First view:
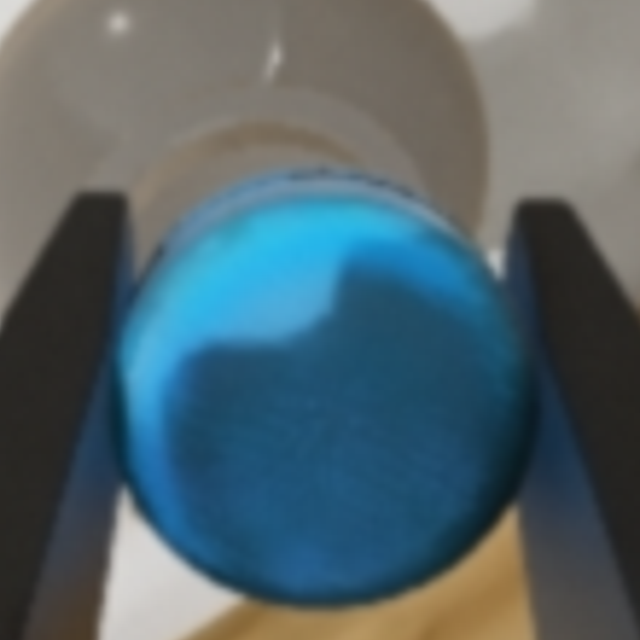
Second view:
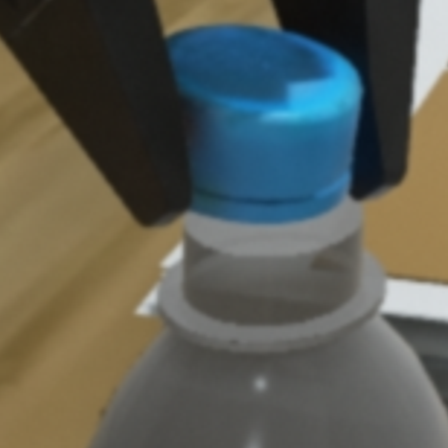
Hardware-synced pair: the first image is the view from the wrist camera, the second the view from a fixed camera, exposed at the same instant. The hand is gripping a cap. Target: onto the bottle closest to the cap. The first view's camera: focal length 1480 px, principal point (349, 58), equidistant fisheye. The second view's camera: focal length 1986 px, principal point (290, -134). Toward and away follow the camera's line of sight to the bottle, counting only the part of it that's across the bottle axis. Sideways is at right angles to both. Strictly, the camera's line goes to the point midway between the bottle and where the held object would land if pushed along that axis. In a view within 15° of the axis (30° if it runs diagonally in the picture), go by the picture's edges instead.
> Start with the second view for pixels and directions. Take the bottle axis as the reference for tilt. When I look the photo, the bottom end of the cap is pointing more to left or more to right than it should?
left
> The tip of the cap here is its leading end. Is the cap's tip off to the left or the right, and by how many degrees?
The left, 10°
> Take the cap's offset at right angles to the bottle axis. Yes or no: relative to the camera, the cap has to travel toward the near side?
Yes
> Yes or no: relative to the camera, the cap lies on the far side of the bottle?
Yes
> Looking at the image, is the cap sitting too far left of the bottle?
Yes
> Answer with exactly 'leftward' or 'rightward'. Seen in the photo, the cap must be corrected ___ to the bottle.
rightward
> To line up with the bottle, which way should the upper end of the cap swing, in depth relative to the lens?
Away from the lens
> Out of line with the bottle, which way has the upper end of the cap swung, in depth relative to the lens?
Toward the lens
